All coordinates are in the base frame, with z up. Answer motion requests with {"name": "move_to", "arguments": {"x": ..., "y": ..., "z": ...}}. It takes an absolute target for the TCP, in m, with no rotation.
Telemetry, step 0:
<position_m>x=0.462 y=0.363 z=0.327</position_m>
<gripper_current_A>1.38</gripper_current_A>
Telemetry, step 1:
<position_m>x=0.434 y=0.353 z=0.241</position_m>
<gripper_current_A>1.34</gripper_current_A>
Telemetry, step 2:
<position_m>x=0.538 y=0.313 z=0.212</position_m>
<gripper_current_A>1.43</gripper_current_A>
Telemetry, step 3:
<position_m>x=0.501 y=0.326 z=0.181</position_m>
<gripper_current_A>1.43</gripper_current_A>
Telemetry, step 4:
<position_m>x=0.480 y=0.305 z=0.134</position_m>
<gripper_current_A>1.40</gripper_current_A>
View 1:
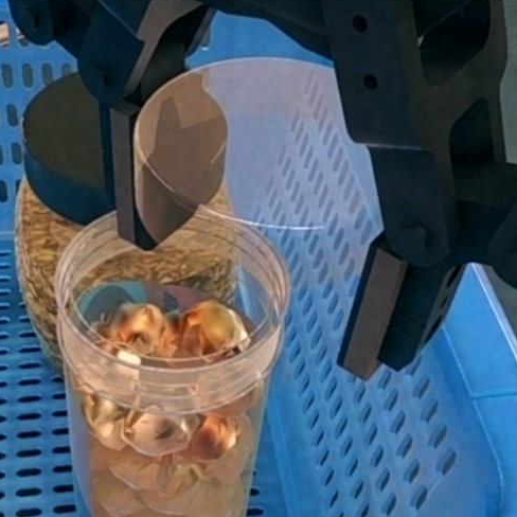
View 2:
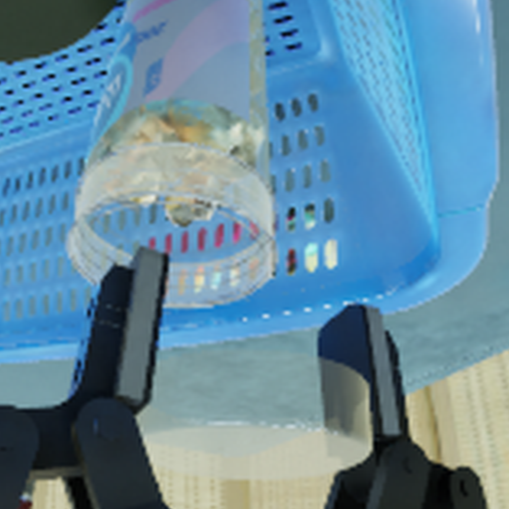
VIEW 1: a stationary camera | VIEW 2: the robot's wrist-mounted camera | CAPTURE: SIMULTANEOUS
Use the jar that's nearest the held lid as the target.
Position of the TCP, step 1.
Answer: x=0.434 y=0.353 z=0.241

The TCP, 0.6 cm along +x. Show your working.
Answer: Now at x=0.480 y=0.305 z=0.134
Move by x=0.006 y=0.000 z=0.000
x: 0.480 + 0.006 = 0.486
y: 0.305 + 0.000 = 0.305
z: 0.134 + 0.000 = 0.134
Answer: {"name": "move_to", "arguments": {"x": 0.486, "y": 0.305, "z": 0.134}}
